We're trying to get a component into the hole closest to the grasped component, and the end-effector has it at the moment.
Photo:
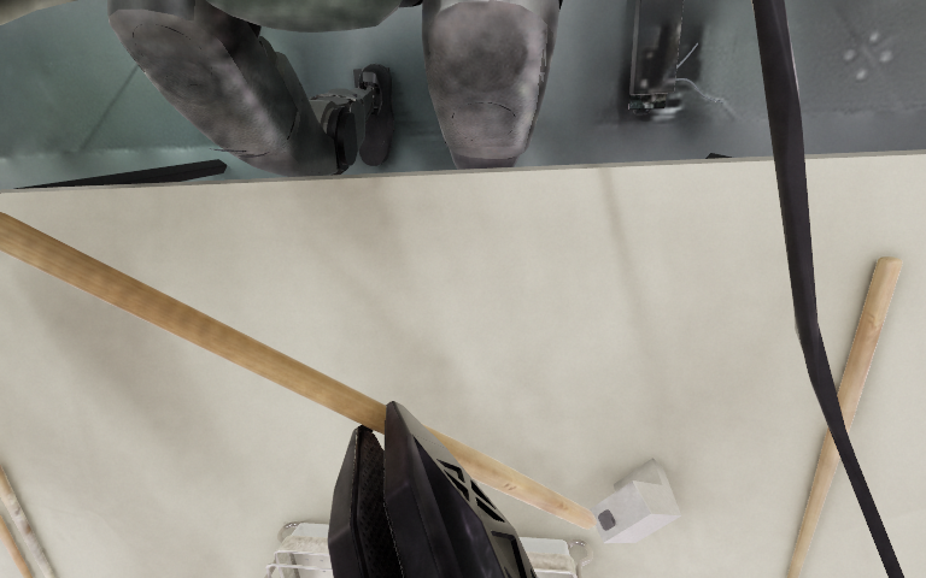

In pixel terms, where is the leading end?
[589, 520]
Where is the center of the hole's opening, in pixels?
[606, 520]
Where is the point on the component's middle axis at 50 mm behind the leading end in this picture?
[547, 500]
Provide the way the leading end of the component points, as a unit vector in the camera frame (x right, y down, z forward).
[0.54, 0.52, 0.67]
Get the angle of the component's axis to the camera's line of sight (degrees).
21°
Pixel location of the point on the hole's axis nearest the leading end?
[587, 519]
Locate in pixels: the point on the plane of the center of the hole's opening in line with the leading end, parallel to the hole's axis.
[608, 521]
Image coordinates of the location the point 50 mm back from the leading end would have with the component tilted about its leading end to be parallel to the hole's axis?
[526, 517]
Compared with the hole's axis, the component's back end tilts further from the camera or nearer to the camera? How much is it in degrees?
nearer, 12°
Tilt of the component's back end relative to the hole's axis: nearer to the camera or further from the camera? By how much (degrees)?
nearer, 12°
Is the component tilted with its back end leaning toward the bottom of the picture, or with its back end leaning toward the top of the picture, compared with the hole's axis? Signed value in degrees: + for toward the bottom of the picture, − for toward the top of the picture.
-8
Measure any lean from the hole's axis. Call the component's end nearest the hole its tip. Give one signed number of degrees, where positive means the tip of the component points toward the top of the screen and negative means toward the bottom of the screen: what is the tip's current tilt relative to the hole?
-8
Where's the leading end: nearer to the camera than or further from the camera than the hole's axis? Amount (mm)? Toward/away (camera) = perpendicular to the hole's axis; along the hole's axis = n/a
nearer, 0.7 mm
